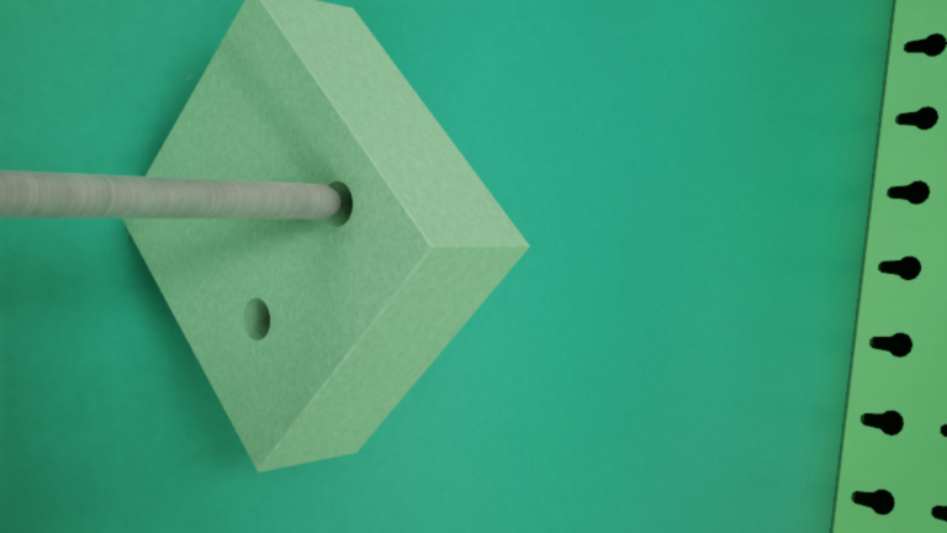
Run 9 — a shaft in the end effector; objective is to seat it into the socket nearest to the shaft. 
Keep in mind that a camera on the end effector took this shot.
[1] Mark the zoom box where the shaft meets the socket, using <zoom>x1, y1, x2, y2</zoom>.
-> <zoom>230, 130, 400, 300</zoom>
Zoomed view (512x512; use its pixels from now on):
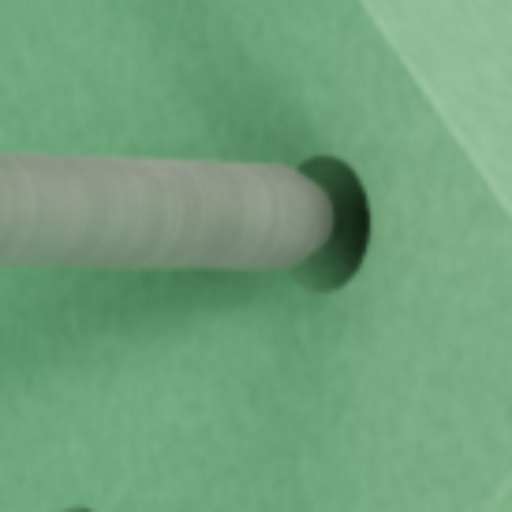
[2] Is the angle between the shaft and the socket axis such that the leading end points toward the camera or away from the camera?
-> Away
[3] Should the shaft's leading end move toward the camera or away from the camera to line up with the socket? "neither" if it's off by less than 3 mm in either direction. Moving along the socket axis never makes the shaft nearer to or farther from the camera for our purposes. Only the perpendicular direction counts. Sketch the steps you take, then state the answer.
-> Leading end at [306, 217], socket at [322, 224]
Gap along the axis ≈ 2.3 mm
Pushed straight in, it lands at [328, 218]
Its miss has a component of 5.7 px toward the camera
Scale that way ≈ 8.78 px/mm
Offset = 5.7 / 8.78 = 0.6 mm
Answer: neither
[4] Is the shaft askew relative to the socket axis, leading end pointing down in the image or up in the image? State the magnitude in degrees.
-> 0°
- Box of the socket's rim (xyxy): [276, 155, 370, 293]
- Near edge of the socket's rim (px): [370, 225]
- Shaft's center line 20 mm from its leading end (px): [130, 213]
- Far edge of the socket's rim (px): [276, 222]
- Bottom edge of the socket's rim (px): [320, 293]
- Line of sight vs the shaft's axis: 39°
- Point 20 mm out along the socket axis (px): [118, 218]
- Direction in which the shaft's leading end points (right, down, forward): [0.52, -0.03, 0.85]
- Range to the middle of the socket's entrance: 26.4 cm
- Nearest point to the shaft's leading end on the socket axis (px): [300, 223]
